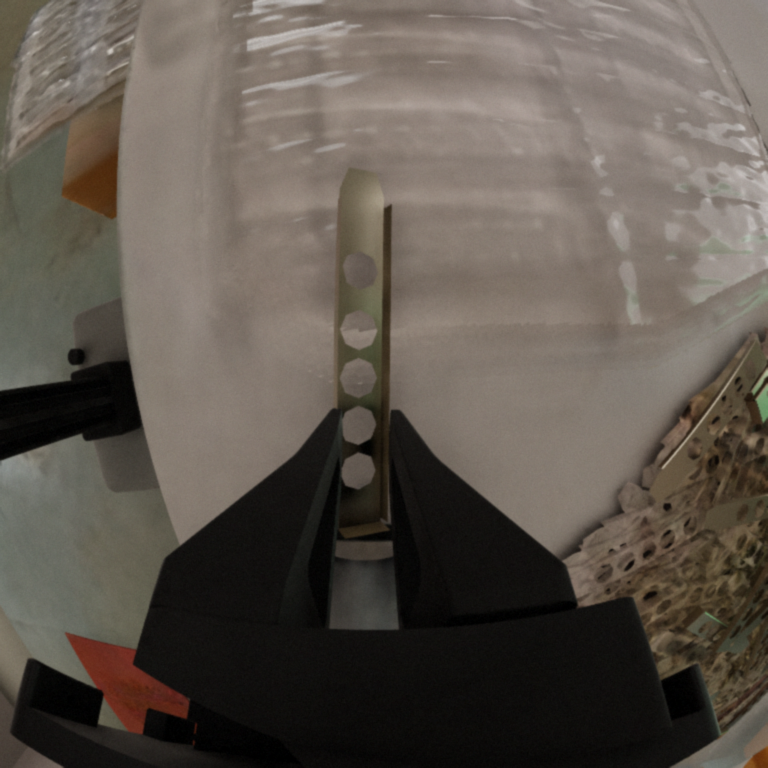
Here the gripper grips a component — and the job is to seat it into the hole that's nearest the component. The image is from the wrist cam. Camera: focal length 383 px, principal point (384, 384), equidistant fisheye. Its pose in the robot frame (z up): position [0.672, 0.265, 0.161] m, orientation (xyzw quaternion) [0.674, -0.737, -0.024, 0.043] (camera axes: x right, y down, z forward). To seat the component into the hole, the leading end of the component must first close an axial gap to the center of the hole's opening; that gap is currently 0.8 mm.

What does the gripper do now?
Turn the component 24 deg clockwise, as seen from its tail end. Then slide it straight in.
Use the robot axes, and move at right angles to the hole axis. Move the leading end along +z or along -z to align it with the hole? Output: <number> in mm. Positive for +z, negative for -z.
0.6
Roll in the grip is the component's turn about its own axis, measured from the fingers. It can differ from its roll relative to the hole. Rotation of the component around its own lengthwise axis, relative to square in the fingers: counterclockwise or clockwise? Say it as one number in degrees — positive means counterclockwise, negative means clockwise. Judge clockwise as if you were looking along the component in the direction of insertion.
24
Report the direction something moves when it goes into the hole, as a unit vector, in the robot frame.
[-1.00, 0.10, 0.00]
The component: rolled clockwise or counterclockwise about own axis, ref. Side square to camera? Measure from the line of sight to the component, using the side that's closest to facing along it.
counterclockwise
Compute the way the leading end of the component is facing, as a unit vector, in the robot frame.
[-0.99, 0.11, 0.00]
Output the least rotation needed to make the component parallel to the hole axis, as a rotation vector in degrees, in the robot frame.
[0, 0, 1]
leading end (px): (363, 529)
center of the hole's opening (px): (364, 532)
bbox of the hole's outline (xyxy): [331, 524, 396, 540]
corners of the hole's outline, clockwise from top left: (334, 524), (394, 524), (396, 540), (331, 539)
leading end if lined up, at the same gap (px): (364, 530)
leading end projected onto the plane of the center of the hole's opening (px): (363, 531)
